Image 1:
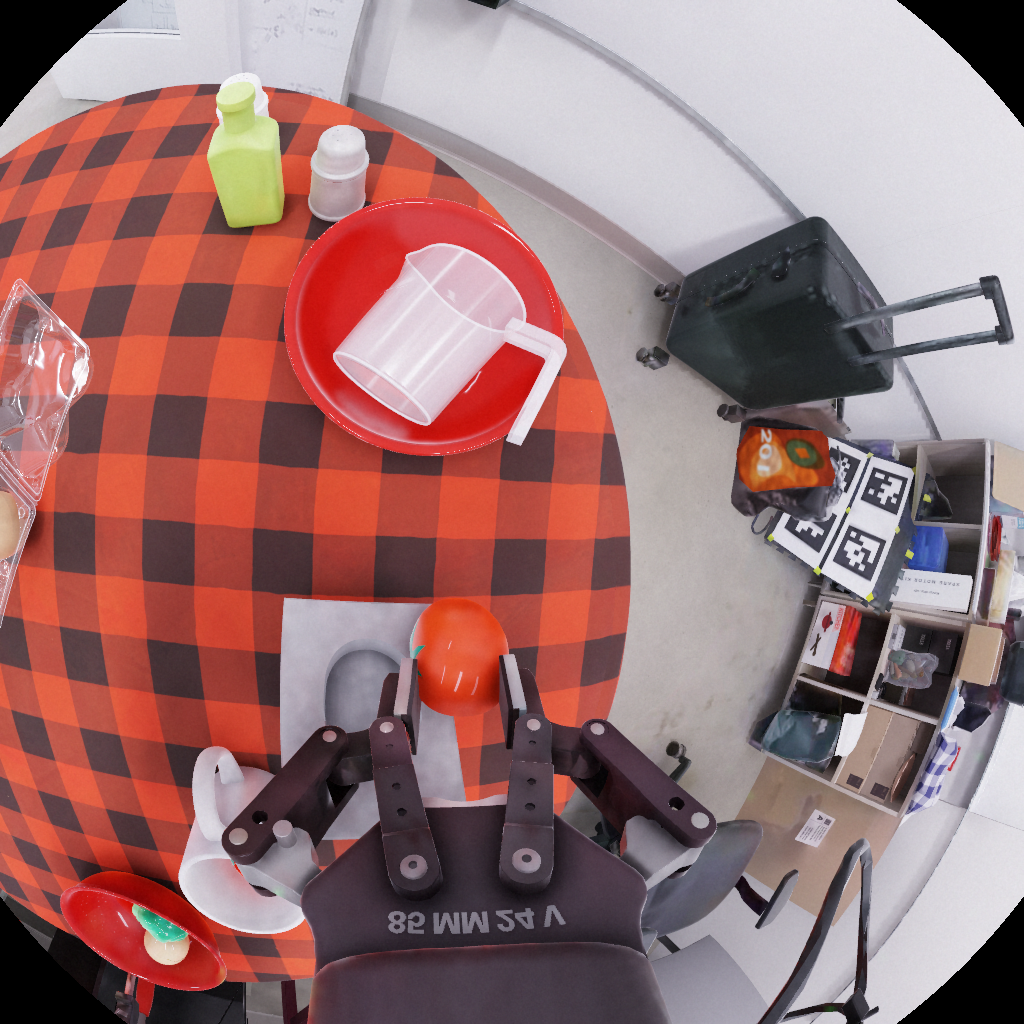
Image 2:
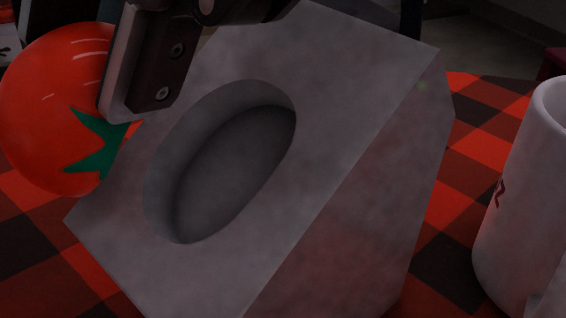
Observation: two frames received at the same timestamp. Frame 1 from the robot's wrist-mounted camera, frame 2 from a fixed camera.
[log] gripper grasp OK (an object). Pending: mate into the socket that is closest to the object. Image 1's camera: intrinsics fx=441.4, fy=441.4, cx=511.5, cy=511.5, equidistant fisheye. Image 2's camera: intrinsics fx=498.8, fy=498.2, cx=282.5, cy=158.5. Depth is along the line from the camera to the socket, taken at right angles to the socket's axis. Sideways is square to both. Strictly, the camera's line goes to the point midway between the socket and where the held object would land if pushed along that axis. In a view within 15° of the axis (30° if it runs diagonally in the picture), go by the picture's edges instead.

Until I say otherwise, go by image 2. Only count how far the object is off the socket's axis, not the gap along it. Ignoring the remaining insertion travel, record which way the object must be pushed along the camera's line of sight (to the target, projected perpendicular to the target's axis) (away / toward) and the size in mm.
Toward, 38 mm
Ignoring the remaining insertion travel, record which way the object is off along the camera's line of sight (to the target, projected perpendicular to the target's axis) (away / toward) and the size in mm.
Away, 38 mm
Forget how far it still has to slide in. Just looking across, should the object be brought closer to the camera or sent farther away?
closer
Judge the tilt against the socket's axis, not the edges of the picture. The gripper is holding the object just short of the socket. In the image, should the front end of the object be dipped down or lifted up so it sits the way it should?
down
